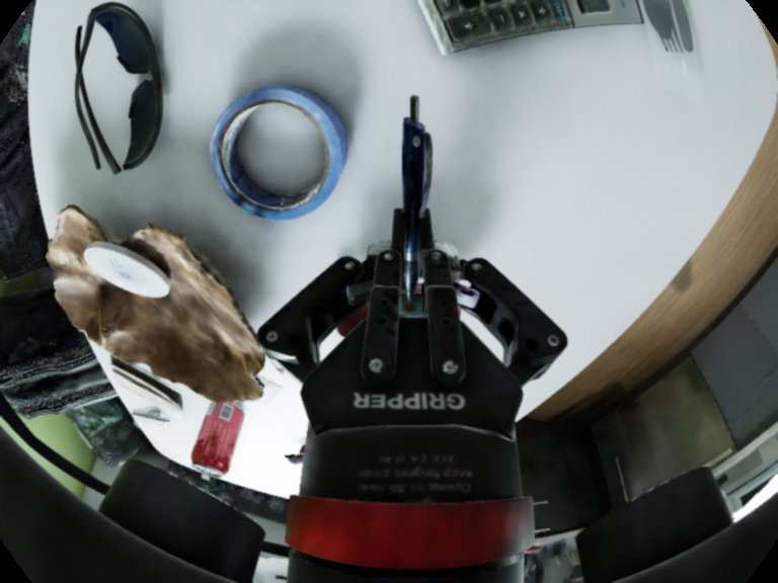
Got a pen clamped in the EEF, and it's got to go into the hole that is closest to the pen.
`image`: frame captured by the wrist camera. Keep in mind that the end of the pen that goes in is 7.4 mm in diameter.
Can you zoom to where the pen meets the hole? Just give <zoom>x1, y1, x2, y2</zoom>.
<zoom>340, 250, 450, 360</zoom>
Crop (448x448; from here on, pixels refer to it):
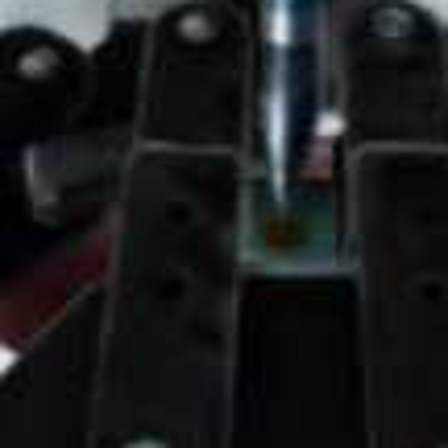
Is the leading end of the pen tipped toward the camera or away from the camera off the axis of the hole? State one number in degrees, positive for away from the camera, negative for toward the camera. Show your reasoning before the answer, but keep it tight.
If it were straight, the pen would be seen about 48° from end-on
It's seen about 40° from end-on
Its back end leans 48 - 40 = 8° toward the camera, so its leading end points away from the camera
So: 8
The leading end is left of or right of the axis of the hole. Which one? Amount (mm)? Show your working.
Leading end at (283, 215), hole at (284, 234)
Gap along the axis ≈ 4.7 mm
Pushed straight in, it lands at (282, 235)
Its miss has a component of 2.6 px left
Scale that way ≈ 5.67 px/mm
Offset = 2.6 / 5.67 = 0.5 mm
So: 0.5 mm left
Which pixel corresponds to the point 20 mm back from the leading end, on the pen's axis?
(286, 136)
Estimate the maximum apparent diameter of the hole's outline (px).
54
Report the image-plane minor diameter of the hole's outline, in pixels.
36
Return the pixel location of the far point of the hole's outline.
(285, 216)
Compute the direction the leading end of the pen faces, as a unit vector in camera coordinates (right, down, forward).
[0.02, 0.67, 0.74]
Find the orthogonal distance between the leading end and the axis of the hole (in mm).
0.5
